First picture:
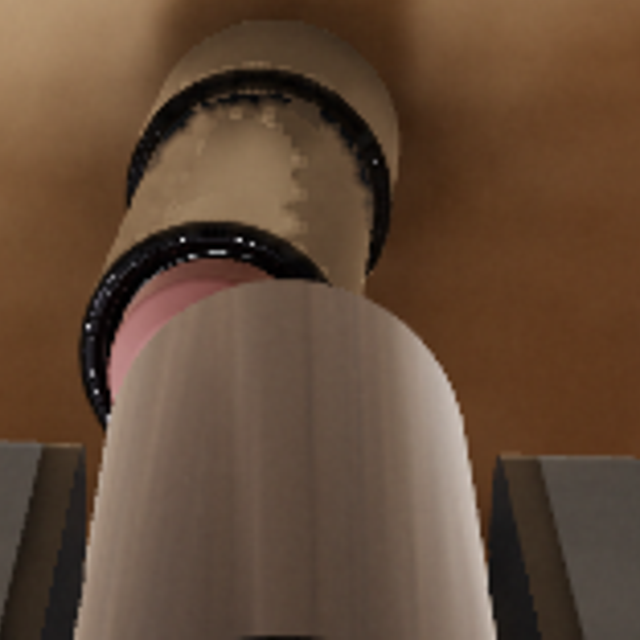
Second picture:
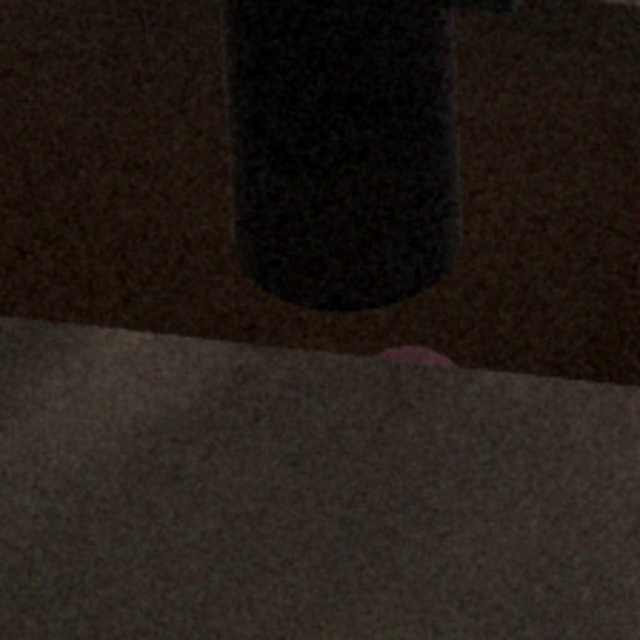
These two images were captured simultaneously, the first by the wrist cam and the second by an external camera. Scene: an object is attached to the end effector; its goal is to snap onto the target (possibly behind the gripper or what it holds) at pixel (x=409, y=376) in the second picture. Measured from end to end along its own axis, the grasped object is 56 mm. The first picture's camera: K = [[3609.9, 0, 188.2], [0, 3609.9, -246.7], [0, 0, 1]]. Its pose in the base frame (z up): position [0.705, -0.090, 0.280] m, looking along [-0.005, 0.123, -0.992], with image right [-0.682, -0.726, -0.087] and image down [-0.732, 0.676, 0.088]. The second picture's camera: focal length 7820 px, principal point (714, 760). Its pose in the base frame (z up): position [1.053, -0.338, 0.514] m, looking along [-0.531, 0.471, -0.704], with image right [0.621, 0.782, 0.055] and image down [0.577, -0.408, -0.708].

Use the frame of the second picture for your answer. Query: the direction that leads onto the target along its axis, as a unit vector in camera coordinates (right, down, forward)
[-0.06, 0.71, 0.70]

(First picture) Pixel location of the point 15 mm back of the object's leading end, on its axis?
(285, 543)

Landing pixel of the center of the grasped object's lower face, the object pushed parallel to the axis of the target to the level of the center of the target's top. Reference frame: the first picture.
(301, 379)

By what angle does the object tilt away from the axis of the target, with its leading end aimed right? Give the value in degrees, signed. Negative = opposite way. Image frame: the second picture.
3

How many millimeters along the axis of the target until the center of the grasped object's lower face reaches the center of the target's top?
15 mm

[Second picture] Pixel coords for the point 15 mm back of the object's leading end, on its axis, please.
(340, 93)

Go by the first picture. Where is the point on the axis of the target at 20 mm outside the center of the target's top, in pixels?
(173, 493)

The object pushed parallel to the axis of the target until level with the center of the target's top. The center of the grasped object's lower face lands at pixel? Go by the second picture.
(343, 376)

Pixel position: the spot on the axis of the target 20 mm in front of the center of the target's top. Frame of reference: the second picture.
(416, 192)

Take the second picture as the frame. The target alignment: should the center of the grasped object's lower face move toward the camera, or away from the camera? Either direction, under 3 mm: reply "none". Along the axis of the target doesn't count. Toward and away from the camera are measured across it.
none

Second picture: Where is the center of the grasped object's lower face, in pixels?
(347, 236)

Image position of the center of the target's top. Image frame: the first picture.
(205, 389)

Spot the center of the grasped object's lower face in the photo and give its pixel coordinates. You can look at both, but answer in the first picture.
(285, 456)

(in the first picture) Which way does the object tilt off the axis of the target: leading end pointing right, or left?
left

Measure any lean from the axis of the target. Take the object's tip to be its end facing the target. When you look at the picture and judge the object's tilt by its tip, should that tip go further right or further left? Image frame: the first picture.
The tip should go further right.

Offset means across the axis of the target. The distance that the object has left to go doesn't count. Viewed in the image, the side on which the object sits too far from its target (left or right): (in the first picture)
Right
